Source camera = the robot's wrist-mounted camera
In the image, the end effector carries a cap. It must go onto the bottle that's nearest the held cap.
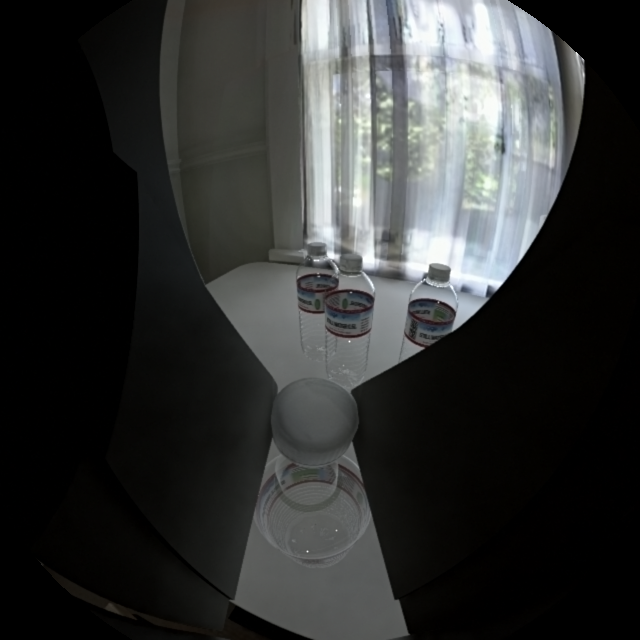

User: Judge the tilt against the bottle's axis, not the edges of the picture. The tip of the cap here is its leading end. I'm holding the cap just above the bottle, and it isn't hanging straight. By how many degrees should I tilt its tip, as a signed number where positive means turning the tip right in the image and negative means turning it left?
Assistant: 5.5°

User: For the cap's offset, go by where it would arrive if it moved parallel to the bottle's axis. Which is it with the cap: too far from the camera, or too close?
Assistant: Too far from the camera, 6.6 mm.

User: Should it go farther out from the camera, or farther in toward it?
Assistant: Farther in toward the camera, 6.6 mm.

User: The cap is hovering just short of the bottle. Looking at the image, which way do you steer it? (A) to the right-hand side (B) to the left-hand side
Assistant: B

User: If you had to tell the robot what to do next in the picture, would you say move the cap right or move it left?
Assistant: I'd say move it left.

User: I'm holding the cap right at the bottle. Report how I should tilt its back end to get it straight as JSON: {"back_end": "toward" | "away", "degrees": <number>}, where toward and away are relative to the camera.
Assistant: {"back_end": "away", "degrees": 9.1}

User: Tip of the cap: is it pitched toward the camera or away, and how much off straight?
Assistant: Away, 9.1°
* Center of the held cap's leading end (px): [312, 430]
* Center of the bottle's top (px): [308, 479]
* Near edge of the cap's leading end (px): [315, 467]
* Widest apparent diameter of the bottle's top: 69 px
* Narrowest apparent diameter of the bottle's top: 59 px
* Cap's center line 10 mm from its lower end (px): [314, 417]
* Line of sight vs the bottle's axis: 23.0 degrees
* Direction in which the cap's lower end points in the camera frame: [-0.10, 0.76, 0.64]
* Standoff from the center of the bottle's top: 29.9 mm
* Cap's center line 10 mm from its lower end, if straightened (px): [311, 413]
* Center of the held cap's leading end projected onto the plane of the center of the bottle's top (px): [314, 466]
